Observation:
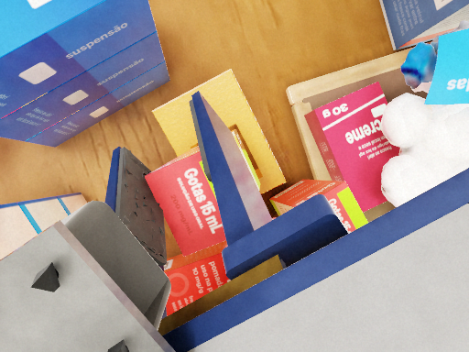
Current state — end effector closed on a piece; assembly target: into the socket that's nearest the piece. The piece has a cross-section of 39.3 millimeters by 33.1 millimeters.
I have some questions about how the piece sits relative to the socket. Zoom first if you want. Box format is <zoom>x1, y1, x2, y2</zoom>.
<zoom>150, 30, 350, 230</zoom>
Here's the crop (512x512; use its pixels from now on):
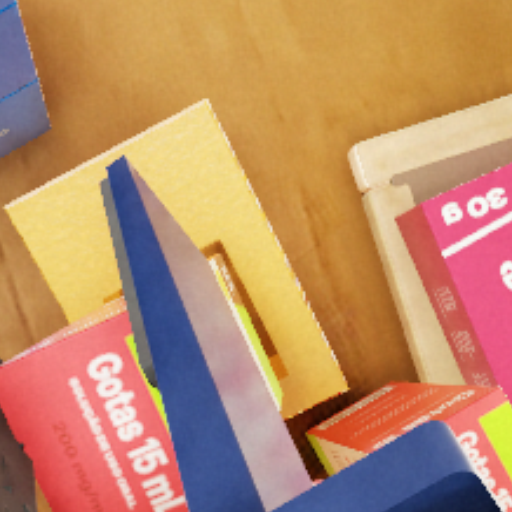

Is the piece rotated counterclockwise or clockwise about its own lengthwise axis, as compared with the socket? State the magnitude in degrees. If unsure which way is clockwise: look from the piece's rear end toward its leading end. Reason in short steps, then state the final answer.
Across its leading end, its midline runs from (160, 278) to (224, 418)
Matched to the socket, that would run from (157, 280) to (227, 417)
So it's rolled about 3° clockwise
So: 3° clockwise

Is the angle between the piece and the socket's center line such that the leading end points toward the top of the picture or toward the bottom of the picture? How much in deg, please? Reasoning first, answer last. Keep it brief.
Leading end at (193, 349)
50 mm back along its center line: (160, 393)
If it were straight, that would be at (186, 413)
The difference has a component of 19.8 px toward the top of the picture
At about 4.67 px/mm, that's 19.8 / 4.67 = 4.2 mm
Its rear end leans asin(4.2 / 50) = 5° that way, so its leading end points toward the bottom of the picture
So: 5° down

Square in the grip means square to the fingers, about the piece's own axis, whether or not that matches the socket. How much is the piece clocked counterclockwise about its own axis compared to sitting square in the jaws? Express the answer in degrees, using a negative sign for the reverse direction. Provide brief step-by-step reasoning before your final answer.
Across its leading end, its midline runs from (160, 278) to (224, 418)
Square in the fingers, that would run from (150, 284) to (235, 413)
So it's rolled about 9° clockwise
So: -9

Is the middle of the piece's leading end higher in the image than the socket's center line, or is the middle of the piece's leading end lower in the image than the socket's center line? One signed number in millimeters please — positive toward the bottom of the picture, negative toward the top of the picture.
1.5

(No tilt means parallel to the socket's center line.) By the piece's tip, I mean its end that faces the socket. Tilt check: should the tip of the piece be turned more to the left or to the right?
left

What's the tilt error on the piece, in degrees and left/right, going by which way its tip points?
6° right
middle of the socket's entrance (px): (196, 337)
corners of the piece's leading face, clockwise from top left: (102, 304), (220, 252), (283, 394), (167, 442)
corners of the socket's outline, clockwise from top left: (101, 299), (219, 238), (289, 375), (174, 431)
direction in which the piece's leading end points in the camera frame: [0.11, -0.20, 0.97]
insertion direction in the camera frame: [0.00, -0.29, 0.96]
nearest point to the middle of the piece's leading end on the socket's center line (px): (196, 343)
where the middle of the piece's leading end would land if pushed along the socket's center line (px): (193, 343)
